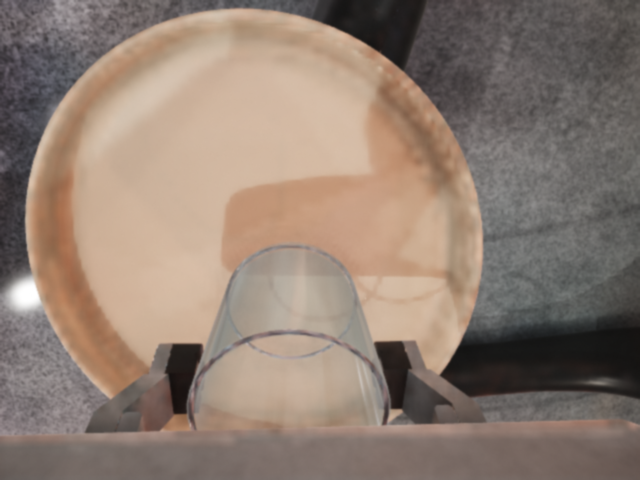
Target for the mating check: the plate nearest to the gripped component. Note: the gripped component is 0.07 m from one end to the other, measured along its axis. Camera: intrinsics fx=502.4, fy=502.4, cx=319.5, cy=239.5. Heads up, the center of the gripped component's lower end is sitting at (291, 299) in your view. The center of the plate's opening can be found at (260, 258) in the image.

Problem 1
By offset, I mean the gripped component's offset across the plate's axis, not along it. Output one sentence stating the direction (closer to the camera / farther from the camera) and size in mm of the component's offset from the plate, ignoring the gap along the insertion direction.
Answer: The component is 15.1 mm farther from the camera.
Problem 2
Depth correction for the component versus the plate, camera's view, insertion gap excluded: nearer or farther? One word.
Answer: nearer
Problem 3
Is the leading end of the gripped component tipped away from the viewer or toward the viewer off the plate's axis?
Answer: Toward
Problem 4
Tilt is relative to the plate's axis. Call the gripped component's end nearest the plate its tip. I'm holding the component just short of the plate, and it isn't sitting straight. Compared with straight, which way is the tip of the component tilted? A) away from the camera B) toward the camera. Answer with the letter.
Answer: B
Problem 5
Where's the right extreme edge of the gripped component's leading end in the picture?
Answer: (354, 304)
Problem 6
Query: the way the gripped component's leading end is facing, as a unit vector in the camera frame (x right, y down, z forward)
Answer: [-0.04, -0.40, 0.92]
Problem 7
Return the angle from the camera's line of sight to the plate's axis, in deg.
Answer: 16
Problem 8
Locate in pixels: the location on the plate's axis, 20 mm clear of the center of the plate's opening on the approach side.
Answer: (256, 272)
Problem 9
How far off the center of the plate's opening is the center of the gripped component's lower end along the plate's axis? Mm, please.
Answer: 5.1 mm
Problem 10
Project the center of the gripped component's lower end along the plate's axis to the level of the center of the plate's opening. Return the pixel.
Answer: (291, 295)
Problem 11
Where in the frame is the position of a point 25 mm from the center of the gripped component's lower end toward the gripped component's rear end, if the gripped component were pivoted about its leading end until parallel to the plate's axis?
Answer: (291, 321)
